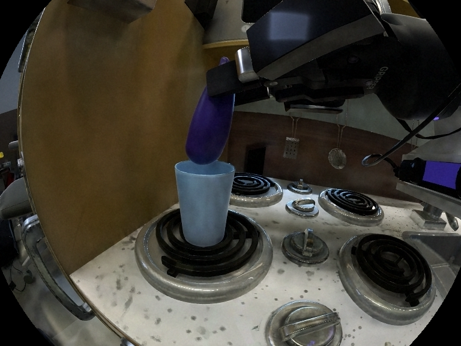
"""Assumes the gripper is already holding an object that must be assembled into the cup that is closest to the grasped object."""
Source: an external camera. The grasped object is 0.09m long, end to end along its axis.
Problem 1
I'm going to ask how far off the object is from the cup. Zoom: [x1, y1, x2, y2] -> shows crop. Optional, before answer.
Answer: [140, 70, 260, 190]
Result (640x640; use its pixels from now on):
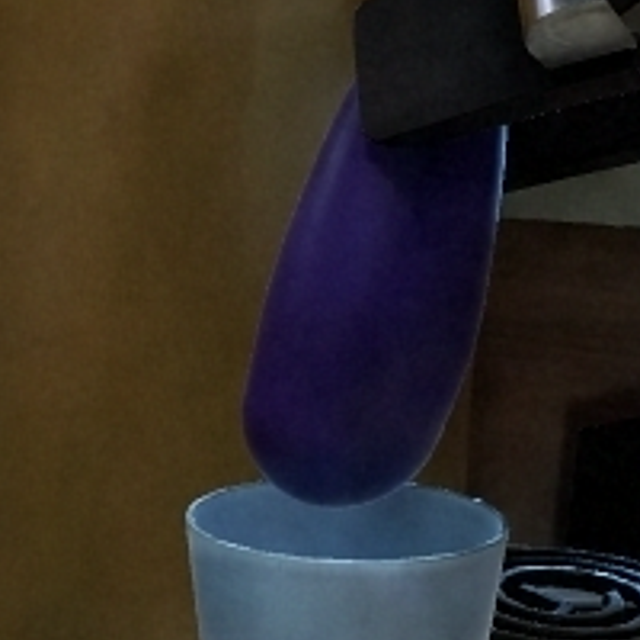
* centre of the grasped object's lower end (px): (317, 502)
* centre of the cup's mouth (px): (348, 512)
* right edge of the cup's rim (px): (502, 517)
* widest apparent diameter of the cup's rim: 310 px
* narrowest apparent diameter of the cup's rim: 80 px
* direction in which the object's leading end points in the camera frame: [-0.28, 0.91, 0.31]
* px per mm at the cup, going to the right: 6.7
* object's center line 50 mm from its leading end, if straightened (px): (334, 167)
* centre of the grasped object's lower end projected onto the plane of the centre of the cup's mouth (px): (317, 506)
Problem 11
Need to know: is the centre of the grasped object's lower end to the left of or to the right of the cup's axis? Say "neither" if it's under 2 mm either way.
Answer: left
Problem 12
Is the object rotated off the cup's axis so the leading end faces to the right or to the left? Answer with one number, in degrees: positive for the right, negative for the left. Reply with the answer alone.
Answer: -11
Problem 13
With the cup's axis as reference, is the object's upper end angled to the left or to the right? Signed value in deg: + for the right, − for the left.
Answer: +11
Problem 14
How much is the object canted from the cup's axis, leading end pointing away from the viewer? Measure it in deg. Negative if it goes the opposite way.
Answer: +4
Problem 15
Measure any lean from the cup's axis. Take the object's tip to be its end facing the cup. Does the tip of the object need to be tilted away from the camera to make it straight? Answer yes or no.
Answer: no
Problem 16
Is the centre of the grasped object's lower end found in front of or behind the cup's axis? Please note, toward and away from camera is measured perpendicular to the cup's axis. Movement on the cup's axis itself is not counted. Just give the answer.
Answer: behind
